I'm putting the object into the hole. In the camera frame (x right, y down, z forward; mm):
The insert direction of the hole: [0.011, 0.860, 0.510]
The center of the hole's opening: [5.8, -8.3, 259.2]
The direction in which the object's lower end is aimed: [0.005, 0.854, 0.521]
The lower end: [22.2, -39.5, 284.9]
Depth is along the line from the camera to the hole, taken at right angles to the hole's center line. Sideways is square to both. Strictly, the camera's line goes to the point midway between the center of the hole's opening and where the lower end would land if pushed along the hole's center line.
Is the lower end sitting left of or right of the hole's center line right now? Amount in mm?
Right, 15 mm

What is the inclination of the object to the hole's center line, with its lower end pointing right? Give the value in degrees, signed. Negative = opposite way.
0

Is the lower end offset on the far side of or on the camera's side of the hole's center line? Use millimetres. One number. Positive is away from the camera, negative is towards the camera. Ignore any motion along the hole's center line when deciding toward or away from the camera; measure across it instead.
+39

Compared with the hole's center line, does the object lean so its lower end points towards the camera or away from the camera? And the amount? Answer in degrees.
Away, 1°
